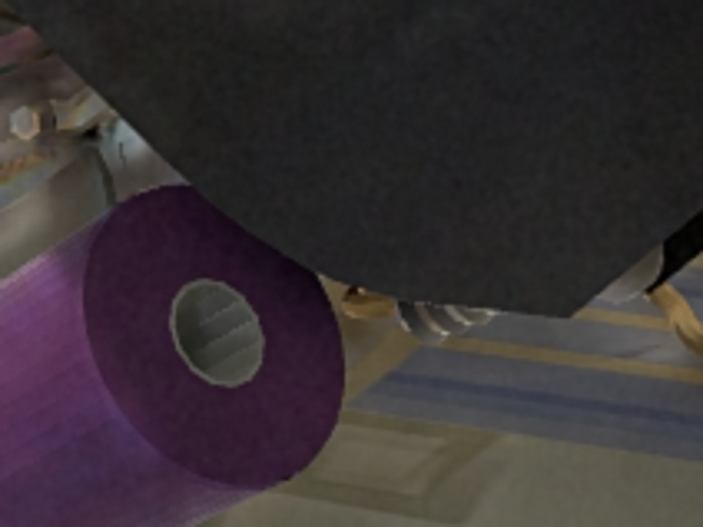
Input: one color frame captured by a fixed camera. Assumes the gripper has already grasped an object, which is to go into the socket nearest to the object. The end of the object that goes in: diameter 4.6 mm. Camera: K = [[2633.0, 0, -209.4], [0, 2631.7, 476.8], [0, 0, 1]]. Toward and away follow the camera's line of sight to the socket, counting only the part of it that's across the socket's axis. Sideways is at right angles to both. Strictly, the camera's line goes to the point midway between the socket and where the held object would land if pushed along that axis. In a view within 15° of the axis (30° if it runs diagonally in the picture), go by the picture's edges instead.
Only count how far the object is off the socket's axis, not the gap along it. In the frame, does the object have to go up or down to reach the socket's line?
It has to go up in the frame.

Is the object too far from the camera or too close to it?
Too far from the camera, by 4.5 mm.

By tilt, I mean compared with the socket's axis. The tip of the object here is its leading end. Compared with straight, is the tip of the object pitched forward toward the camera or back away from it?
The tip is pitched forward toward the camera.
